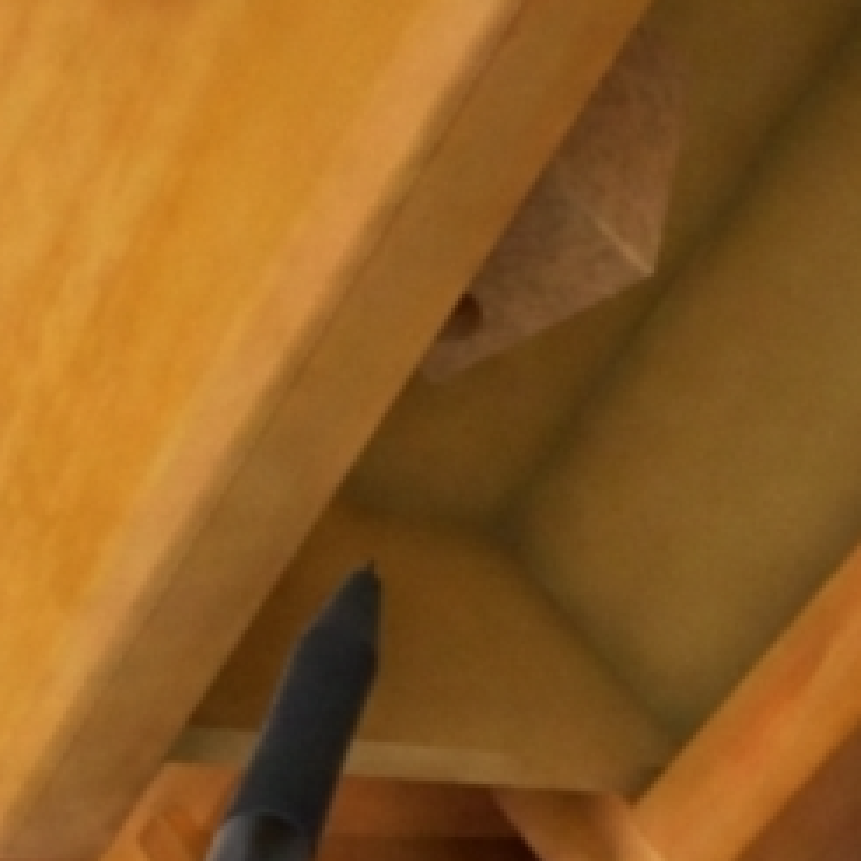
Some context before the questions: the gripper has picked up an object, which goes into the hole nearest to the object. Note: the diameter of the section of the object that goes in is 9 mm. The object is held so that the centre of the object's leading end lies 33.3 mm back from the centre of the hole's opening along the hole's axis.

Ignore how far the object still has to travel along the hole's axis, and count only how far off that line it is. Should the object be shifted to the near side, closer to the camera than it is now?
Yes
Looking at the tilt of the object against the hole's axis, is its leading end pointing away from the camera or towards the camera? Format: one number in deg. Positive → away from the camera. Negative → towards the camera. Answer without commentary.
22
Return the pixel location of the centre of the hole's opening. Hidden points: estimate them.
(441, 313)
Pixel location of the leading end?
(372, 561)
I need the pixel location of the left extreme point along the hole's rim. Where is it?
(400, 302)
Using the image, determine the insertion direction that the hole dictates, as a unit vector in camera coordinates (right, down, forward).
[0.25, -0.85, 0.46]
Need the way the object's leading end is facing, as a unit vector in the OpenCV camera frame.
[0.23, -0.60, 0.76]
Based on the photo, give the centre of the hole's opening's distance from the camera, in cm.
23.3 cm
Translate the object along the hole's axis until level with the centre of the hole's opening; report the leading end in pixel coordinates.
(433, 333)
